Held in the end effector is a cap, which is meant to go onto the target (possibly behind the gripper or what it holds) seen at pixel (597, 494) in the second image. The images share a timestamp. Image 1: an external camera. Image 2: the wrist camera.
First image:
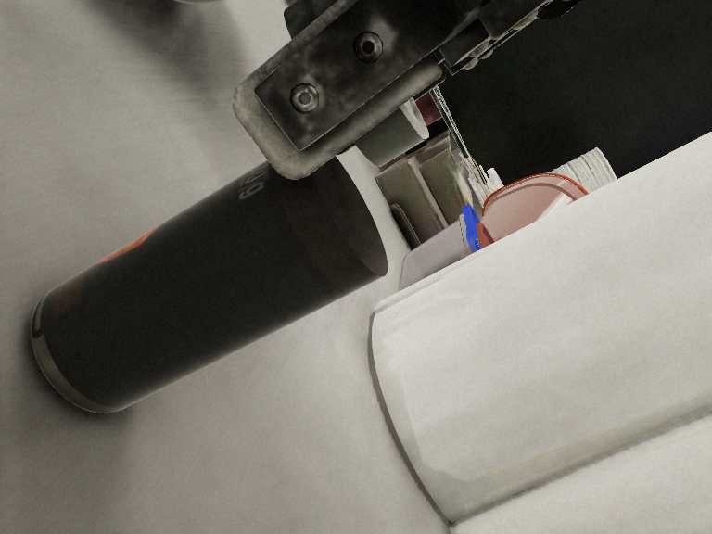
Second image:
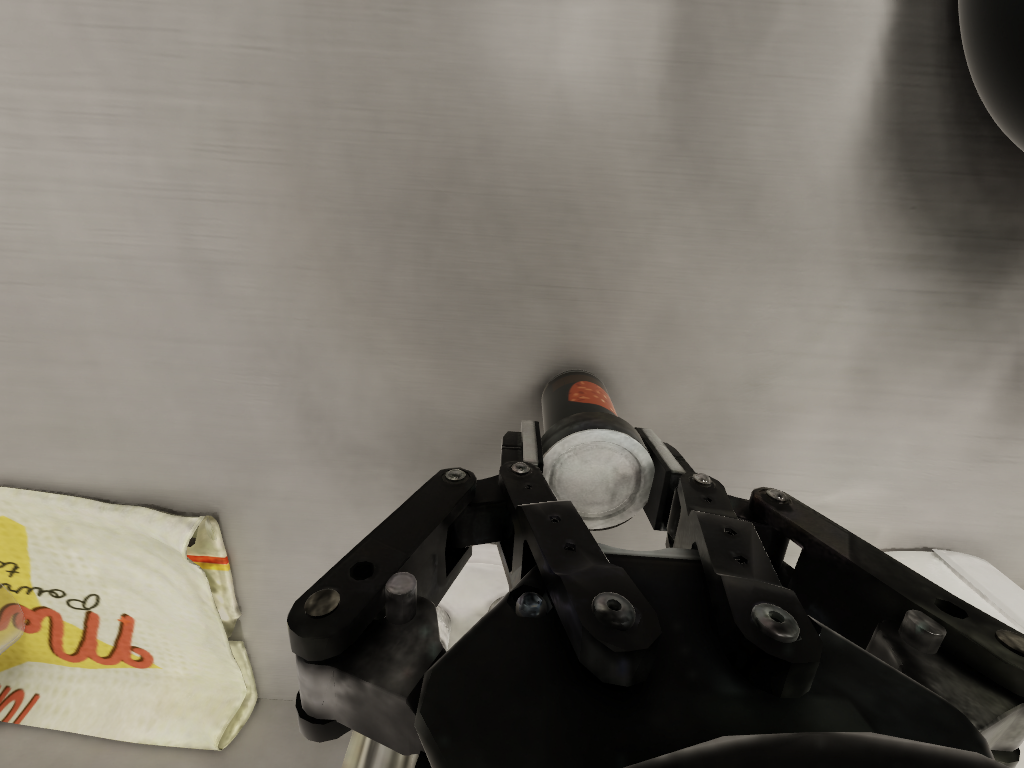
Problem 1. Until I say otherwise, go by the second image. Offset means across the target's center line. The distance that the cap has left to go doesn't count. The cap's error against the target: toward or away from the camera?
Toward
